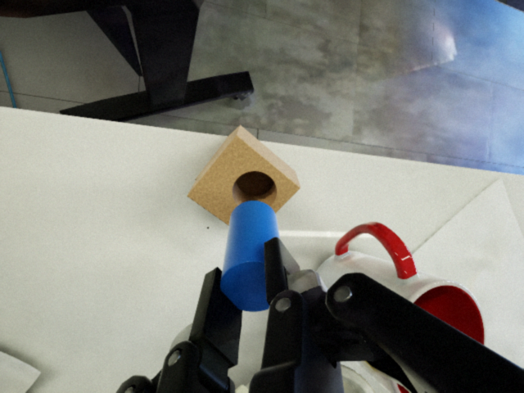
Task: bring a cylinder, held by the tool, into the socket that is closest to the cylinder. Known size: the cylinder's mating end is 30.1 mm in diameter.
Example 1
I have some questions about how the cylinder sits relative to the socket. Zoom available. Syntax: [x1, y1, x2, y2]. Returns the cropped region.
[170, 130, 340, 300]
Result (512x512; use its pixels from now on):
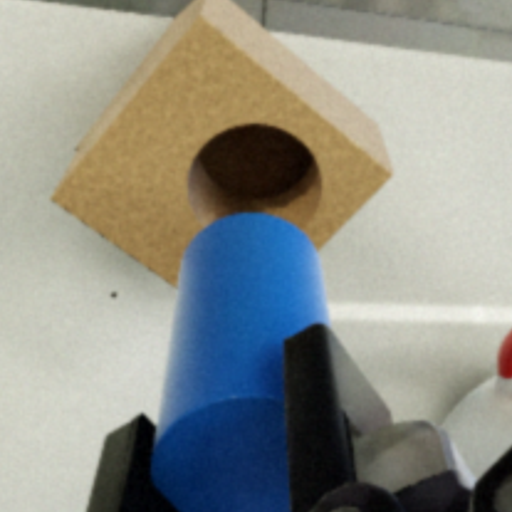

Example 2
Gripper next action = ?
Shift the cylinder 0.89 cm toward the camera. Then push it straight in.
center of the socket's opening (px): (254, 188)
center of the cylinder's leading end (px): (251, 276)
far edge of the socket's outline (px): (251, 248)
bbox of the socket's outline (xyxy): [187, 124, 321, 248]
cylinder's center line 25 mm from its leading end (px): (250, 346)
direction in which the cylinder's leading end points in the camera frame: [-0.02, -0.43, 0.90]
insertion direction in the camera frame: [-0.01, -0.42, 0.91]
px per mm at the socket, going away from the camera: 4.0
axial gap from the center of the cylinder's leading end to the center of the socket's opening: 2.51 cm
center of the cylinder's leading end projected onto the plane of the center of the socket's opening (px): (253, 222)
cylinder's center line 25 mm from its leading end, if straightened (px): (248, 345)
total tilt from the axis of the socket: 1°
